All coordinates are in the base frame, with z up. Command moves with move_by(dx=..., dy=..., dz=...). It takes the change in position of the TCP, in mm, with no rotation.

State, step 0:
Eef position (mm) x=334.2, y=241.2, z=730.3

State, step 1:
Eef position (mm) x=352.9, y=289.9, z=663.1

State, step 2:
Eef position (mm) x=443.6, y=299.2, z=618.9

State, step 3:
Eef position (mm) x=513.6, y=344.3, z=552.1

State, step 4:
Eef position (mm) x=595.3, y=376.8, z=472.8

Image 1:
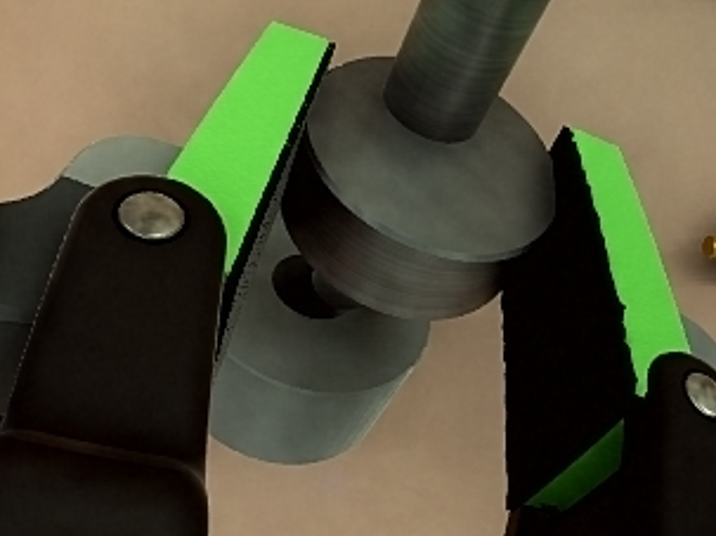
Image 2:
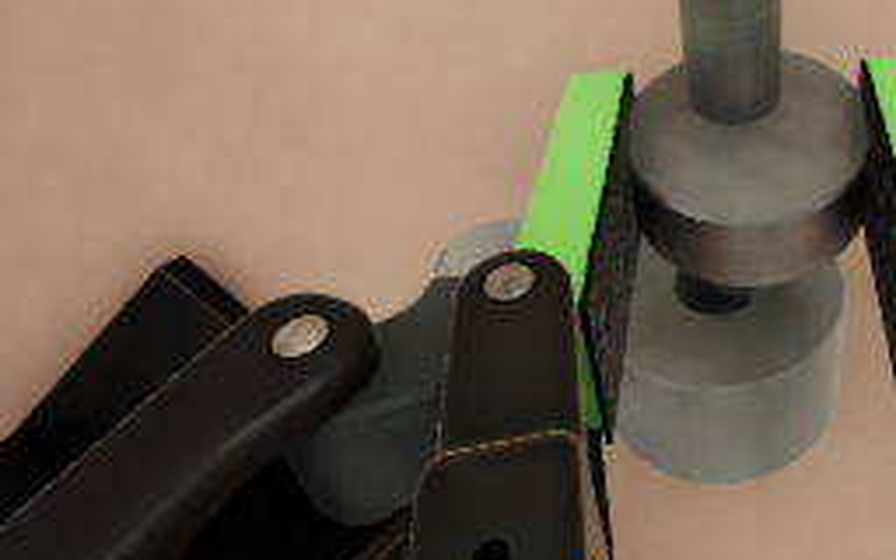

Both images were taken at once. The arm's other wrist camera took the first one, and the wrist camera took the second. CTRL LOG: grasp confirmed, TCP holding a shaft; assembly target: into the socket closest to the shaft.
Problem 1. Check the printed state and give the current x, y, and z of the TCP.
x=595.3, y=376.8, z=472.8
